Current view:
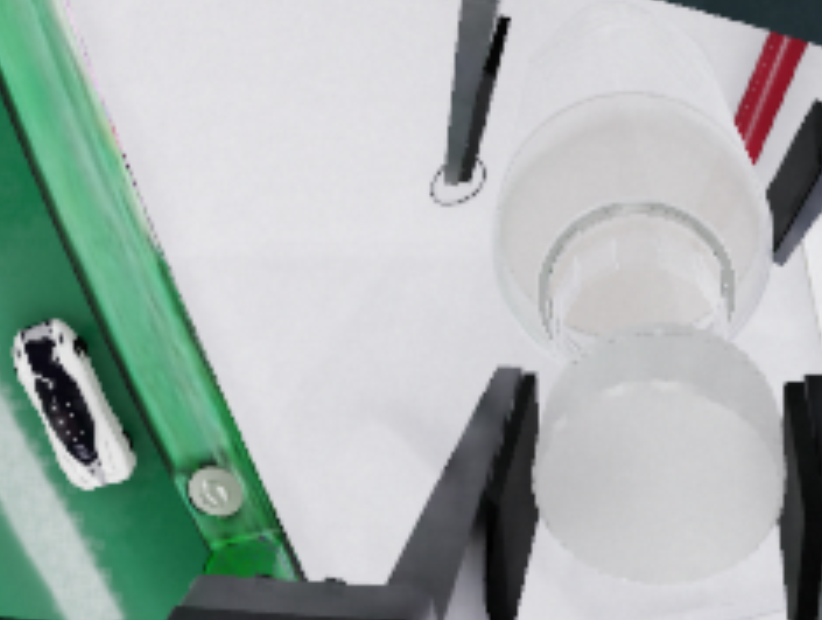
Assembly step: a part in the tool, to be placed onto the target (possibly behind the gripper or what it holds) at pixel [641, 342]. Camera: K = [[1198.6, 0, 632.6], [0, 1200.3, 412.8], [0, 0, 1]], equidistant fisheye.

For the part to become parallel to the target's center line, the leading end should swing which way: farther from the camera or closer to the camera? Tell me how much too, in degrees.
3° farther
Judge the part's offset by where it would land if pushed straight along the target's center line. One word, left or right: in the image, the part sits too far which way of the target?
right
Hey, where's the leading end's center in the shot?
[661, 425]
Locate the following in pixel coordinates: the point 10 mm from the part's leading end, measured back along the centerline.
[660, 460]
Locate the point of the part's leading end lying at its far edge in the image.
[671, 519]
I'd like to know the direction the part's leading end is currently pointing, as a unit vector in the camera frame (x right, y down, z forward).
[0.05, -0.54, 0.84]
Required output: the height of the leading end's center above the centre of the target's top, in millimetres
31
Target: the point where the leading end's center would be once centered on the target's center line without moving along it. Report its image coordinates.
[648, 425]
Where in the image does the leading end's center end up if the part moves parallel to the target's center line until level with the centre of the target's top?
[652, 342]
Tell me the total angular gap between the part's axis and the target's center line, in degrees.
6
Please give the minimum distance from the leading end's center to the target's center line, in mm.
2
